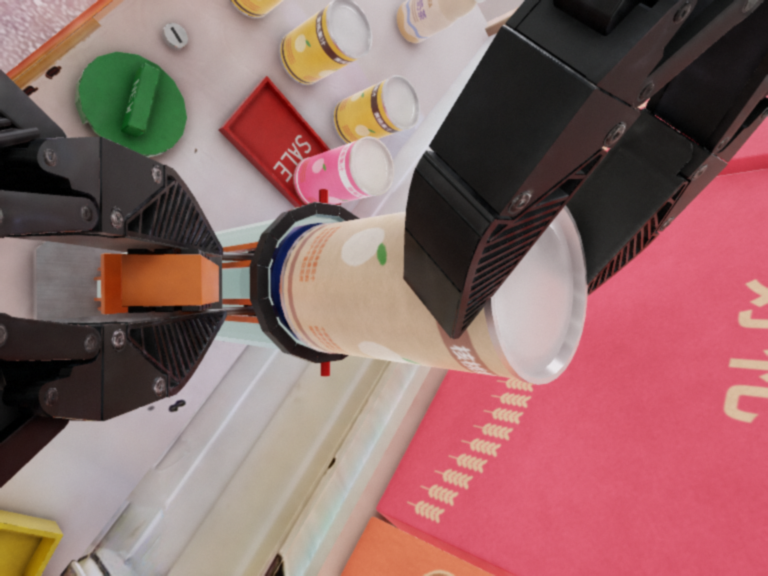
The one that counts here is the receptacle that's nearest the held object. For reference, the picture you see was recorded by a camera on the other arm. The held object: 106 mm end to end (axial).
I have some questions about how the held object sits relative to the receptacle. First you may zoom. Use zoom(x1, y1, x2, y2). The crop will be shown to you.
zoom(200, 90, 600, 490)
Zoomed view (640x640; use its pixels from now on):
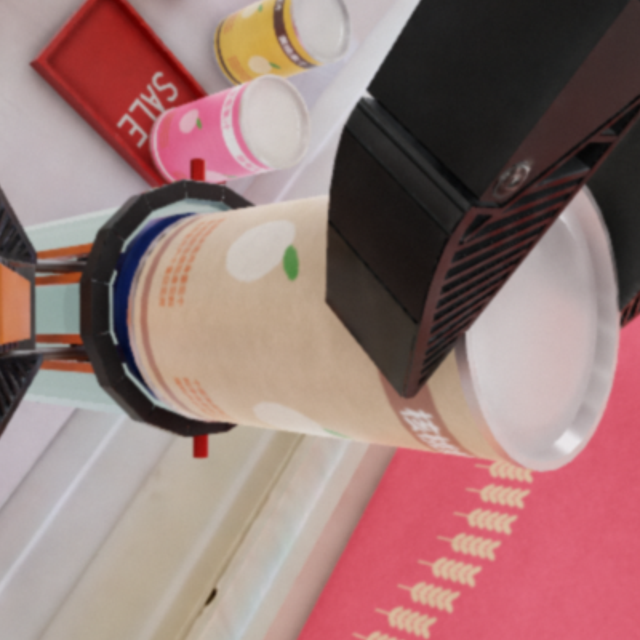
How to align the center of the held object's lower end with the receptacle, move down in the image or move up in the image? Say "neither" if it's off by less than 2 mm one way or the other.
Up
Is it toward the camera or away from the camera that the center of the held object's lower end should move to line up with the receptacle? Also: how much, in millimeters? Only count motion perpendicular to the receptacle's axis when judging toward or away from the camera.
Away, 3.3 mm
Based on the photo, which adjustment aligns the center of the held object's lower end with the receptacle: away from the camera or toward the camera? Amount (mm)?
Away, 3.3 mm
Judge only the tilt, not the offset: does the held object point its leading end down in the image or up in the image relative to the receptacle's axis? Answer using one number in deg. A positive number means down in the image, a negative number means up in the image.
0
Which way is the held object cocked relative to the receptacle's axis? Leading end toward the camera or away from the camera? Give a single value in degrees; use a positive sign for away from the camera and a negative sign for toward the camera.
-1
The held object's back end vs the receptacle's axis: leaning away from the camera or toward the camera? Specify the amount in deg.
Away, 1°
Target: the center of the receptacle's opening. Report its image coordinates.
(206, 307)
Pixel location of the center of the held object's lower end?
(217, 316)
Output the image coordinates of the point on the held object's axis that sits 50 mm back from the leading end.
(343, 315)
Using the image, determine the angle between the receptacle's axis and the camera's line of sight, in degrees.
37°
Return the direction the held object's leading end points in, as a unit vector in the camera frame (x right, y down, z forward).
[-0.70, 0.01, 0.72]
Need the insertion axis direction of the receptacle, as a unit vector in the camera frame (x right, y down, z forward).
[-0.68, 0.01, 0.73]
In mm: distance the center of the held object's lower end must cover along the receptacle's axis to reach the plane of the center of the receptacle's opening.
9.7 mm
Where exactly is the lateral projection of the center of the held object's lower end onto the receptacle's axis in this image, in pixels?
(225, 307)
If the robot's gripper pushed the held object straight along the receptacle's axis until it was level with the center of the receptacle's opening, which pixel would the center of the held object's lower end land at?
(197, 317)
